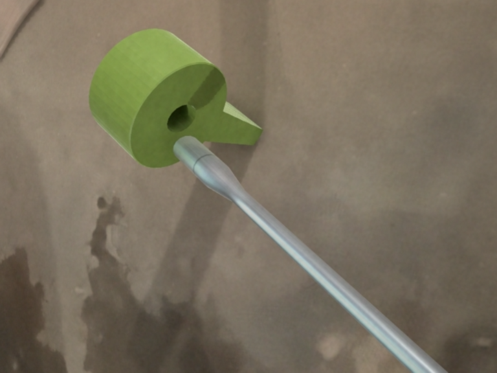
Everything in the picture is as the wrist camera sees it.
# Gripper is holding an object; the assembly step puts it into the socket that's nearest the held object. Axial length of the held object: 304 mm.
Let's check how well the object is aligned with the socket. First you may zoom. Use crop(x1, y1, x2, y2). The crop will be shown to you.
crop(100, 60, 280, 240)
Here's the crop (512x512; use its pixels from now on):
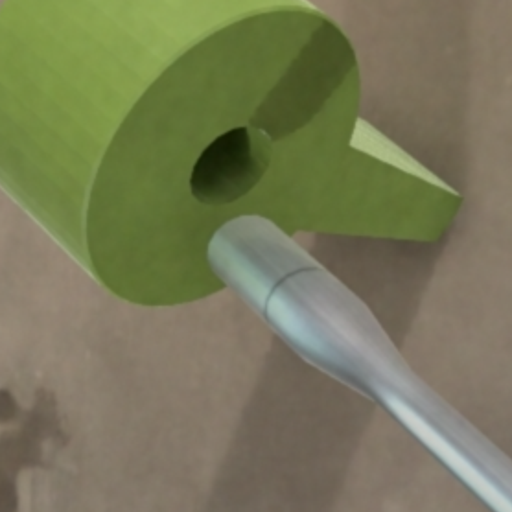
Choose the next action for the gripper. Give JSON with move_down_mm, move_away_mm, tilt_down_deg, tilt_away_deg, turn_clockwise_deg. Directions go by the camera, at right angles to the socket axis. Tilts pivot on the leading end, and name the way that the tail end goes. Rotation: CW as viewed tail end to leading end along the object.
{"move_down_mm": -9.6, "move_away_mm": 0.2, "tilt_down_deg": 0, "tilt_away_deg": 16, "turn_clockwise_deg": 0}
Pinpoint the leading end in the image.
[244, 248]
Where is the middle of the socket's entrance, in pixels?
[232, 166]
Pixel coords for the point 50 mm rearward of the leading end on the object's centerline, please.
[405, 392]
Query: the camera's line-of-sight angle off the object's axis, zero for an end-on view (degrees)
40.9 deg
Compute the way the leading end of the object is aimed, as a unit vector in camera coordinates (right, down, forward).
[-0.58, -0.50, 0.65]
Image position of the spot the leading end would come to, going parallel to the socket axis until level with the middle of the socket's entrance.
[196, 205]
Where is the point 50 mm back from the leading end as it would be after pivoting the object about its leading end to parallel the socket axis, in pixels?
[439, 422]
